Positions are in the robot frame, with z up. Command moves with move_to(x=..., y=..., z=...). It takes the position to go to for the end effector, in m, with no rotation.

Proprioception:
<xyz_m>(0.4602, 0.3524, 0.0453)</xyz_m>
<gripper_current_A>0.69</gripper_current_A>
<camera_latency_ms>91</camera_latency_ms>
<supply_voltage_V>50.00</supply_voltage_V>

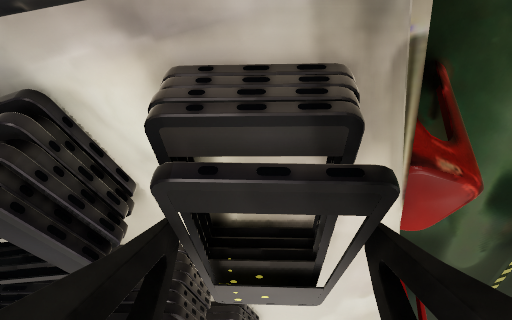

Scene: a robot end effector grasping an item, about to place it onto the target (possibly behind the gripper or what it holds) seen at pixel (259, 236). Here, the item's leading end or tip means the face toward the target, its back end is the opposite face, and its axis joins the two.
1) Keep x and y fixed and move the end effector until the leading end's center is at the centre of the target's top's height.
move_to(x=0.4602, y=0.3524, z=0.0362)

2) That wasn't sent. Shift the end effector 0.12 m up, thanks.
move_to(x=0.4602, y=0.3524, z=0.1653)
